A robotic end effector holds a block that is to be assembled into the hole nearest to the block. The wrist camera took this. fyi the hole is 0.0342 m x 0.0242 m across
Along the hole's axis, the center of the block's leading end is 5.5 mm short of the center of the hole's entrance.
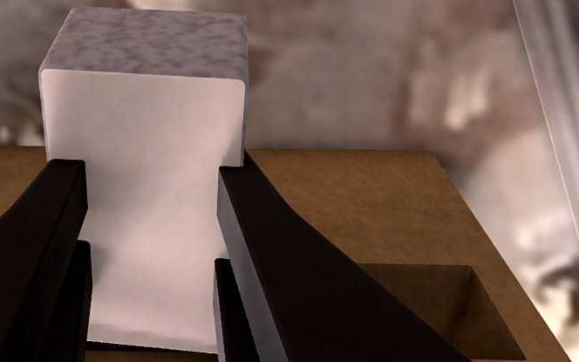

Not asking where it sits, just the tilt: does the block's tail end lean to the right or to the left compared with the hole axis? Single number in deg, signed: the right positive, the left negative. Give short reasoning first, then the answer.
Leading end at (152, 301)
50 mm back along its center line: (150, 81)
If it were straight, that would be at (148, 66)
The difference has a component of 1.1 px to the right
At about 6.14 px/mm, that's 1.1 / 6.14 = 0.2 mm
Its tail end leans asin(0.2 / 50) = 0° that way
Answer: 0
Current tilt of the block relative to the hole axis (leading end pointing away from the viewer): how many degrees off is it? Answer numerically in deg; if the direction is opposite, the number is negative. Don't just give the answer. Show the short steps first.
If it were straight, the block would be seen about 45° from end-on
It's seen about 40° from end-on
Its tail end leans 45 - 40 = 5° toward the viewer, so its leading end points away from the viewer
Answer: +5
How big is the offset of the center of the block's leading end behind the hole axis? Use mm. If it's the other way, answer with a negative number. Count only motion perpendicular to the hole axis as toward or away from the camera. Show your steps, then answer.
Leading end at (152, 301), hole at (151, 301)
Gap along the axis ≈ 5.5 mm
Pushed straight in, it lands at (153, 322)
Its miss has a component of 21.1 px toward the viewer
Scale that way ≈ 3.93 px/mm
Offset = 21.1 / 3.93 = 5.4 mm
Answer: -5.4
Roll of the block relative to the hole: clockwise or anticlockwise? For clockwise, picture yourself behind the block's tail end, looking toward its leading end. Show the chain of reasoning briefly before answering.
Across its leading end, its midline runs from (77, 294) to (230, 308)
Matched to the hole, that would run from (75, 299) to (230, 303)
So it's rolled about 4° clockwise
Answer: clockwise
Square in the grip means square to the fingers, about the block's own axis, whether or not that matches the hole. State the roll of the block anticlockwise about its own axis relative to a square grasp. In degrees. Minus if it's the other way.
-6
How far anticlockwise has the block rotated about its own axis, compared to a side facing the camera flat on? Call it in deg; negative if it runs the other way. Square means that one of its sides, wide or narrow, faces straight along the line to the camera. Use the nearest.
-7
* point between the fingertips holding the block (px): (152, 149)
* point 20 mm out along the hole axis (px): (150, 221)
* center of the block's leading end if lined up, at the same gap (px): (151, 280)
